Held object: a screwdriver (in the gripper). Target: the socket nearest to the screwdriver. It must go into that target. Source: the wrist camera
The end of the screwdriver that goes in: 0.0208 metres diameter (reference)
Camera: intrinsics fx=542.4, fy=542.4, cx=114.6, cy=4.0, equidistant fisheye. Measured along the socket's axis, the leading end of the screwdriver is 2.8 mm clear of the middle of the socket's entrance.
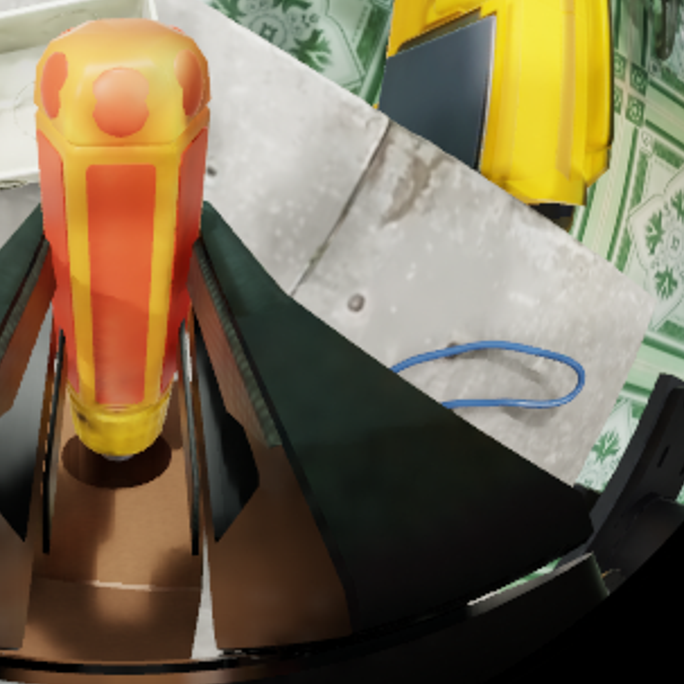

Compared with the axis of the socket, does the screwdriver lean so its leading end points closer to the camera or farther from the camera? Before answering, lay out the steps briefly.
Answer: If it were straight, the screwdriver would be seen about 50° from end-on
It's seen about 27° from end-on
Its tail end leans 50 - 27 = 23° closer to the camera, so its leading end points farther from the camera
=> Farther

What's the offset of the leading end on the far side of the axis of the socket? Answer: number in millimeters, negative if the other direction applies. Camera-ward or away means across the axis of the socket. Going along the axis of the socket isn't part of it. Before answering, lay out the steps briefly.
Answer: Leading end at (118, 445), socket at (116, 454)
Gap along the axis ≈ 2.8 mm
Pushed straight in, it lands at (118, 453)
Its miss has a component of 1.5 px farther from the camera
Scale that way ≈ 2.4 px/mm
Offset = 1.5 / 2.4 = 0.6 mm
=> 0.6

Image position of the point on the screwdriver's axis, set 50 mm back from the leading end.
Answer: (118, 326)

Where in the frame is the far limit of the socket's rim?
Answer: (116, 424)

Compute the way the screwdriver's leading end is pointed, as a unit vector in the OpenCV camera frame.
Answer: [0.00, 0.96, 0.29]

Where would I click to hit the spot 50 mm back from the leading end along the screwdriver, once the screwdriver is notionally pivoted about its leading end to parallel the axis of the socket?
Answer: (116, 268)

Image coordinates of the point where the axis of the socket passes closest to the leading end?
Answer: (116, 446)
